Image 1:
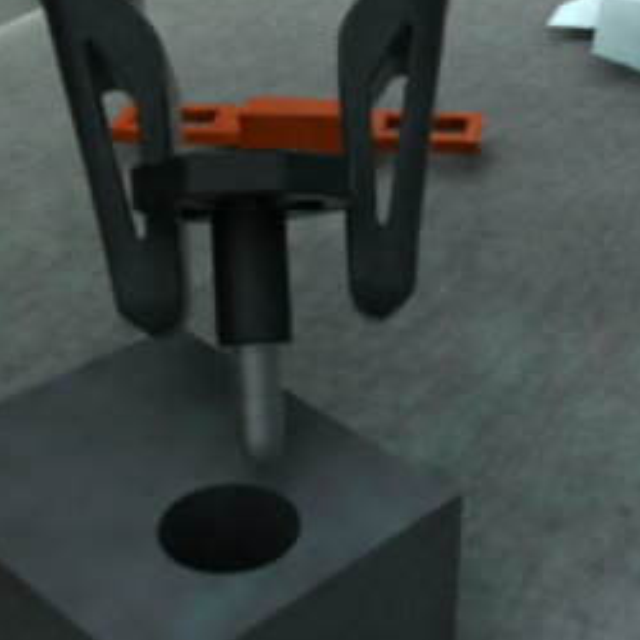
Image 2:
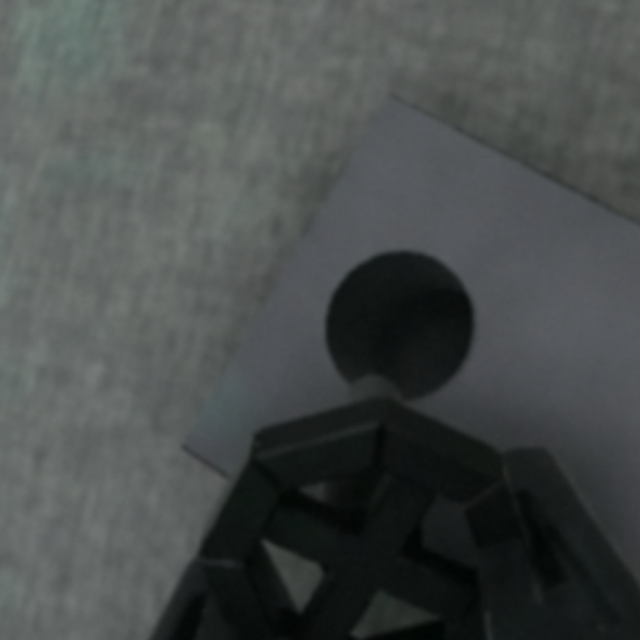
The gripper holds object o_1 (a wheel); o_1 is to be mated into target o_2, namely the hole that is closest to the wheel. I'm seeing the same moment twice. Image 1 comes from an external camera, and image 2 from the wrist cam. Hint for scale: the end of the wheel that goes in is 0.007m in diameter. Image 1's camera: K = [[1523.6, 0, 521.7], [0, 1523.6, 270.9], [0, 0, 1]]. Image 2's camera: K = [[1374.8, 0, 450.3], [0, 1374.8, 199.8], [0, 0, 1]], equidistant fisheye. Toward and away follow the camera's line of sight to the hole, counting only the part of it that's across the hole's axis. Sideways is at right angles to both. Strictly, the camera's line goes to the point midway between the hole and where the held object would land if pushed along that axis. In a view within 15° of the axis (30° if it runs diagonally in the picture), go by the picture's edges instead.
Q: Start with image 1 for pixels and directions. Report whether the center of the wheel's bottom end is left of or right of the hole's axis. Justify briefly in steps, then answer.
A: Leading end at [261, 463], hole at [229, 527]
Gap along the axis ≈ 3.3 mm
Pushed straight in, it lands at [262, 491]
Its miss has a component of 33.5 px right
Scale that way ≈ 11.03 px/mm
Offset = 33.5 / 11.03 = 3.0 mm
=> Right
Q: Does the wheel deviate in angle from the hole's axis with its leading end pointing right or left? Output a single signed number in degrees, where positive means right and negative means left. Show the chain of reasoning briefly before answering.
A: Leading end at [261, 463]
20 mm back along its center line: [250, 249]
If it were straight, that would be at [256, 276]
The difference has a component of 4.4 px left
At about 11.27 px/mm, that's 4.4 / 11.27 = 0.4 mm
Its rear end leans asin(0.4 / 20) = 1° that way, so its leading end points right
=> 1
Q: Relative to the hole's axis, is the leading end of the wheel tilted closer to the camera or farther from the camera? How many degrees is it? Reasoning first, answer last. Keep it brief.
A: If it were straight, the wheel would be seen about 53° from end-on
It's seen about 88° from end-on
Its rear end leans 88 - 53 = 35° farther from the camera, so its leading end points closer to the camera
=> Closer, 35°
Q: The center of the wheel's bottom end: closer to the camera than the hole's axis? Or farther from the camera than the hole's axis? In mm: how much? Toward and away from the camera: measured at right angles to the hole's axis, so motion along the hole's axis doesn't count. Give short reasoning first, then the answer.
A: Image 1: leading end at [261, 463], hole at [229, 527]
Image 2: leading end at [373, 388], hole at [398, 325]
Let g be the gap along the axis, d the offset away from image 1's camera, and s the offset to the right in image 1
s ≈ 3.0 mm
In image 1 it looks 5.6 mm out along the axis: 0.78 g + 0.63 d - 0.01 s = 5.6
In image 2 it looks -1.2 mm out along the axis: 0.3 g - 0.78 d + 0.55 s = -1.2
Solving: g = 3.3 mm, d = 4.9 mm
=> Farther, 4.9 mm
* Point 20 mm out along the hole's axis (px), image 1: [222, 340]
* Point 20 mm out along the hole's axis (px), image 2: [328, 277]
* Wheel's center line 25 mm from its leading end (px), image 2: [368, 551]
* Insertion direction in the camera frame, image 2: [0.21, 0.25, 0.94]
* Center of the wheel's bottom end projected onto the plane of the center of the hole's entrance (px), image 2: [384, 393]
